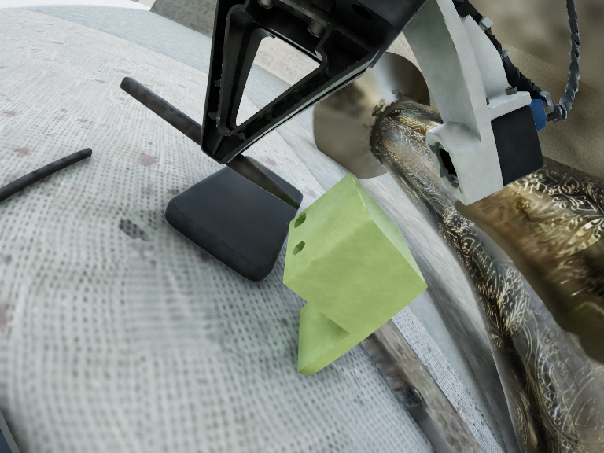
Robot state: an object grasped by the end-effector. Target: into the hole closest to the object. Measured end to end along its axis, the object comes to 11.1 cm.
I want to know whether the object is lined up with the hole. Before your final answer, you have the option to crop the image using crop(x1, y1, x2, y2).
crop(240, 150, 340, 250)
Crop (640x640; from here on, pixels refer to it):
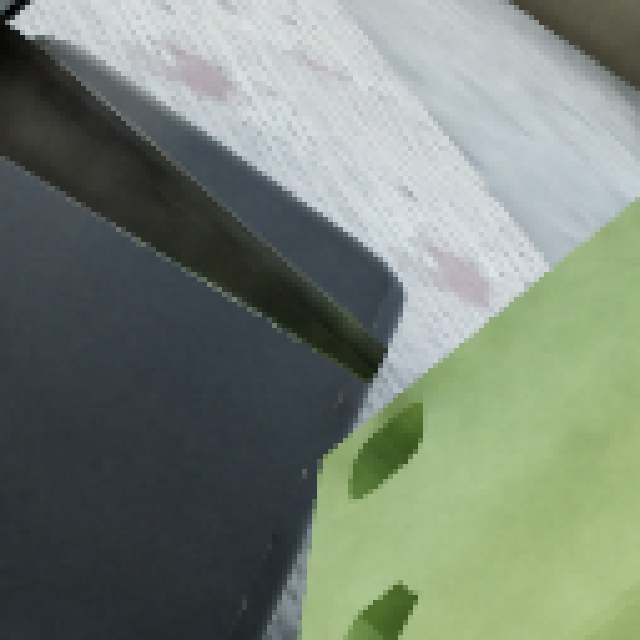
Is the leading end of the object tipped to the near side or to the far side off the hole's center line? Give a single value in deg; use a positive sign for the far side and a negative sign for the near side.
-12
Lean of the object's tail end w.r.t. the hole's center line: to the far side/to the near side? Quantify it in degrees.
Far side, 12 degrees
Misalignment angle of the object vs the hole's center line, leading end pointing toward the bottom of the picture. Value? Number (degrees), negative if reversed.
-7
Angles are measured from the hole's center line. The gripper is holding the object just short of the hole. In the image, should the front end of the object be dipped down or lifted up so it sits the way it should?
down
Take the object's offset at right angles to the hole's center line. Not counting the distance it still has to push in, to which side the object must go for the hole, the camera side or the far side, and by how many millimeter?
To the camera side, 4 mm.
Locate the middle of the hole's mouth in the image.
[386, 450]
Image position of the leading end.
[378, 365]
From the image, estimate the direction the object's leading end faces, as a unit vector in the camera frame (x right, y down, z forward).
[0.80, 0.58, 0.14]
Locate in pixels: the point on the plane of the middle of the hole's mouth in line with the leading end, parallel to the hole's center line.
[411, 398]
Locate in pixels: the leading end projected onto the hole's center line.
[351, 417]
